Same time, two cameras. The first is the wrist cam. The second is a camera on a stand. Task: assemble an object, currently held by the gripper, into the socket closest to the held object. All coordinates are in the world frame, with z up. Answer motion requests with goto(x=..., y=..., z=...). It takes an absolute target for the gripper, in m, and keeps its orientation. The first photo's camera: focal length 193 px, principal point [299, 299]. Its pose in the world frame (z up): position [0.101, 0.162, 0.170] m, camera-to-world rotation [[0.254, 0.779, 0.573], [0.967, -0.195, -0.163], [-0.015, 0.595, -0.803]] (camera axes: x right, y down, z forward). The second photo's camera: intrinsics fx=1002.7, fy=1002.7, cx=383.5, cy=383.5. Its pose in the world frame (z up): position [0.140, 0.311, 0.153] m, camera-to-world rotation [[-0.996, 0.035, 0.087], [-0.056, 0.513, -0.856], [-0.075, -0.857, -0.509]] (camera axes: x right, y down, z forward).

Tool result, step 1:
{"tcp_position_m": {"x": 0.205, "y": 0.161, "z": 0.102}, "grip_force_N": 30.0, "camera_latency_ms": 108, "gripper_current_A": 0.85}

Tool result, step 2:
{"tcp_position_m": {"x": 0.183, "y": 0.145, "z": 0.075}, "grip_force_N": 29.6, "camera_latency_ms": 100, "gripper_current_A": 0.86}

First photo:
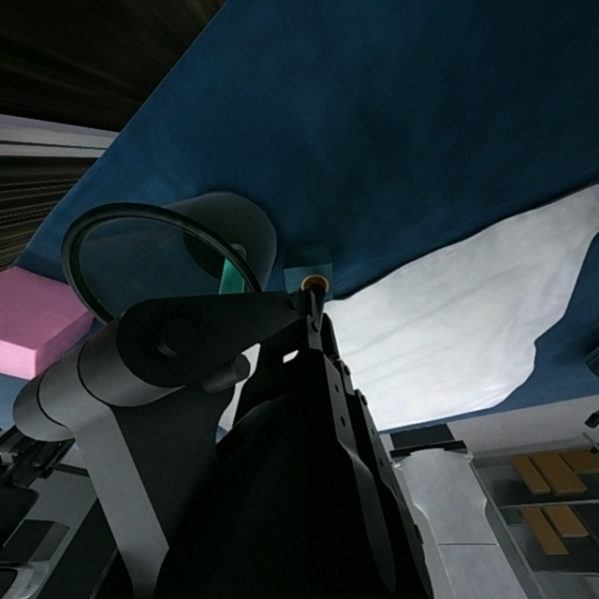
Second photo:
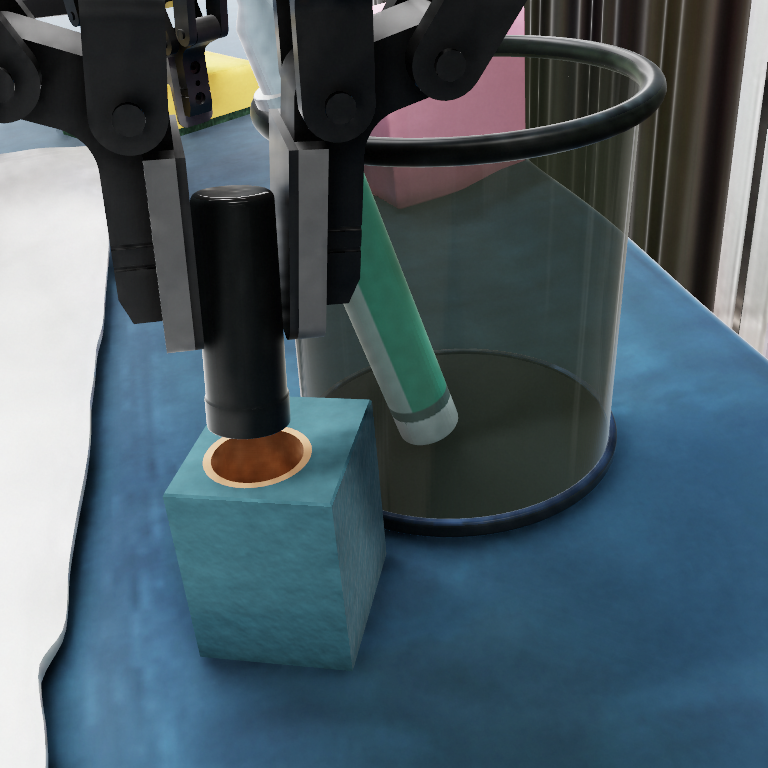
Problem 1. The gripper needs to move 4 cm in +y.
goto(x=0.183, y=0.185, z=0.075)

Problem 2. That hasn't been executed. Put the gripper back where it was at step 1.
goto(x=0.205, y=0.161, z=0.102)

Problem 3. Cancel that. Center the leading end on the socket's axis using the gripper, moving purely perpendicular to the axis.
goto(x=0.182, y=0.145, z=0.075)

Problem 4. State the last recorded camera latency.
100 ms
